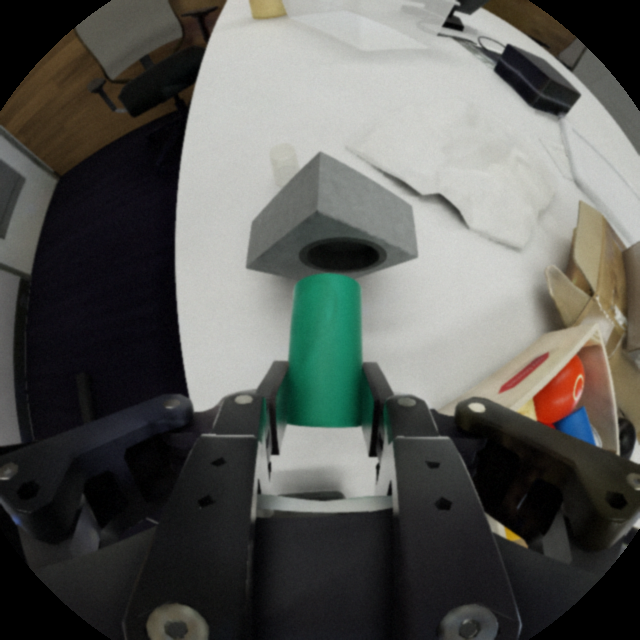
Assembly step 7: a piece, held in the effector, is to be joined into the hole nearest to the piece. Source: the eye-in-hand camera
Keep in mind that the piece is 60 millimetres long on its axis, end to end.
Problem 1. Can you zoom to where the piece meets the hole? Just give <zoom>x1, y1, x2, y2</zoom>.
<zoom>180, 200, 510, 530</zoom>
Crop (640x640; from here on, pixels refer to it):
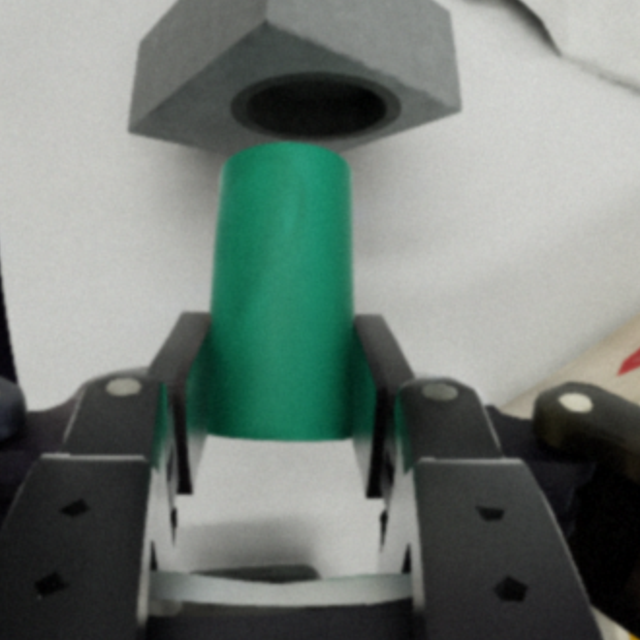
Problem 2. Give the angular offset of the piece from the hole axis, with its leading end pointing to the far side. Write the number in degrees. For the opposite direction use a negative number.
10
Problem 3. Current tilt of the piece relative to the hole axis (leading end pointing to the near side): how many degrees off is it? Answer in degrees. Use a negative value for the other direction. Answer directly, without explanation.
-10
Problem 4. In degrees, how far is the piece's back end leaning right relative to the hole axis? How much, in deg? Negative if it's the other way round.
0
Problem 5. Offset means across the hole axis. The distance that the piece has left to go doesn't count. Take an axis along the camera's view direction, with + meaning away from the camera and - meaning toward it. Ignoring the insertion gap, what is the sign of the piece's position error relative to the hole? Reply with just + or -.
-
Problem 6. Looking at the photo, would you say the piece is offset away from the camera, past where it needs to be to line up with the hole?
No
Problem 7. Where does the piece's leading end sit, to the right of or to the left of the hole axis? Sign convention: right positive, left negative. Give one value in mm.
-6.9
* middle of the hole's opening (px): [315, 112]
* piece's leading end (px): [286, 173]
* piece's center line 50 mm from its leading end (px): [280, 389]
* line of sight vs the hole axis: 67°
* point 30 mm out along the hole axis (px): [314, 226]
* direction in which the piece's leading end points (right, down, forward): [0.03, -0.94, 0.35]
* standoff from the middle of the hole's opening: 18.5 mm
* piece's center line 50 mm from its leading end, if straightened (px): [280, 388]
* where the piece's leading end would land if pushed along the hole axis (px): [288, 102]
